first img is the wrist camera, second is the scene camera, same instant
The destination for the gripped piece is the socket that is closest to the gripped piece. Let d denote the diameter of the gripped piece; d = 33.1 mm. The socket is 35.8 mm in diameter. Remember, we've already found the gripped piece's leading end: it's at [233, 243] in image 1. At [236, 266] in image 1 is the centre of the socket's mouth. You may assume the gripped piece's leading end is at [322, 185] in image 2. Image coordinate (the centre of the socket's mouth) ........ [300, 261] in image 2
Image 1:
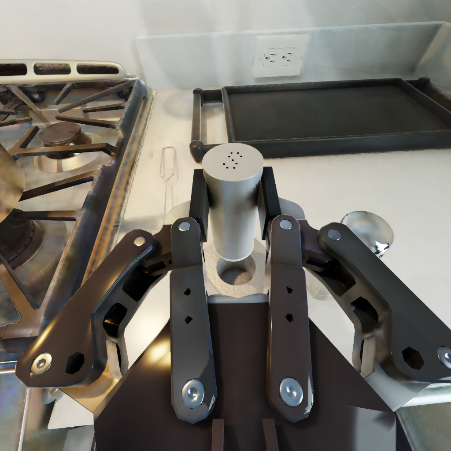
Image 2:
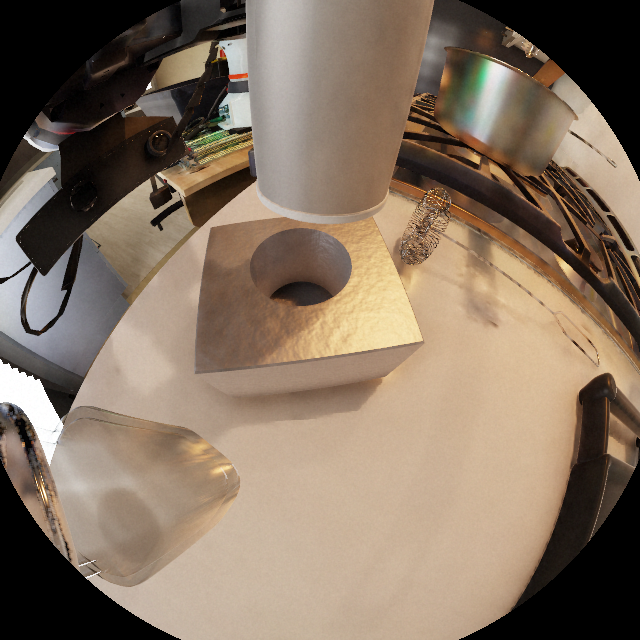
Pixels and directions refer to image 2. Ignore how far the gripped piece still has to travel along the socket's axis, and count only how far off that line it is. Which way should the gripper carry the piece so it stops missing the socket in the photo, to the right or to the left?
It should carry it to the left.
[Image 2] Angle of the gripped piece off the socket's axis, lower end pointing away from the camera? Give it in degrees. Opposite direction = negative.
-0.7
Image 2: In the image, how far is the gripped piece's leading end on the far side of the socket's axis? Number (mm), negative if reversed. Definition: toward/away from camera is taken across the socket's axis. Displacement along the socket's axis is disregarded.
-0.5
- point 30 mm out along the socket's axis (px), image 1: [236, 249]
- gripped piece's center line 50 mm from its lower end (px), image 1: [233, 200]
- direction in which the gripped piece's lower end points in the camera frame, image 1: [0.03, 0.60, 0.80]
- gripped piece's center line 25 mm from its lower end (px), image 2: [330, 88]
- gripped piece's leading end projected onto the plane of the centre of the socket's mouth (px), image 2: [316, 263]
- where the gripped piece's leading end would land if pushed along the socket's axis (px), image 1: [233, 261]
